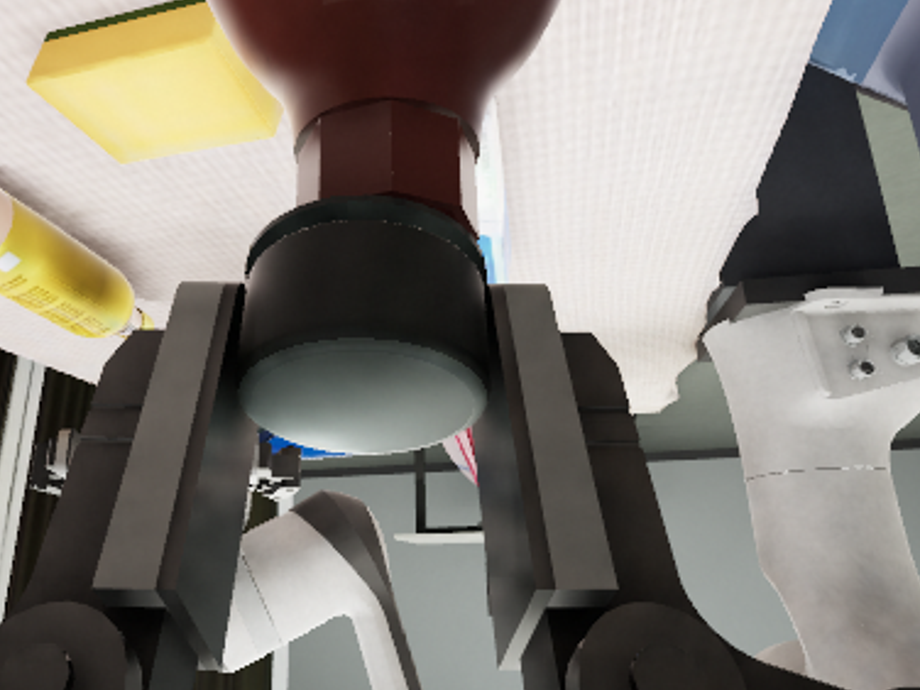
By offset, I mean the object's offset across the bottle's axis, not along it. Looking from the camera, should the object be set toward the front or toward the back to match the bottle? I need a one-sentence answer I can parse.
It should be set toward the back.
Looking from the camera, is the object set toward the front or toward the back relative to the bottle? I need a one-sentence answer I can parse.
It is set toward the front.
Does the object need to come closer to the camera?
No.
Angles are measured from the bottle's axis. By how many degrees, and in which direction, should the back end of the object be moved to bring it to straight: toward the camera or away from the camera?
13.5°, away from the camera
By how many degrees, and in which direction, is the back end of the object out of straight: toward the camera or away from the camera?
13.5°, toward the camera
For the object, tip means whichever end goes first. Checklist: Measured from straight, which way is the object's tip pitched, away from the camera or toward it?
The tip is pitched 13.5° away from the camera.
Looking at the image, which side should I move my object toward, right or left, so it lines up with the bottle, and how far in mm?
Right, 3 mm
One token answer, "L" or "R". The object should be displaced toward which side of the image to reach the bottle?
R
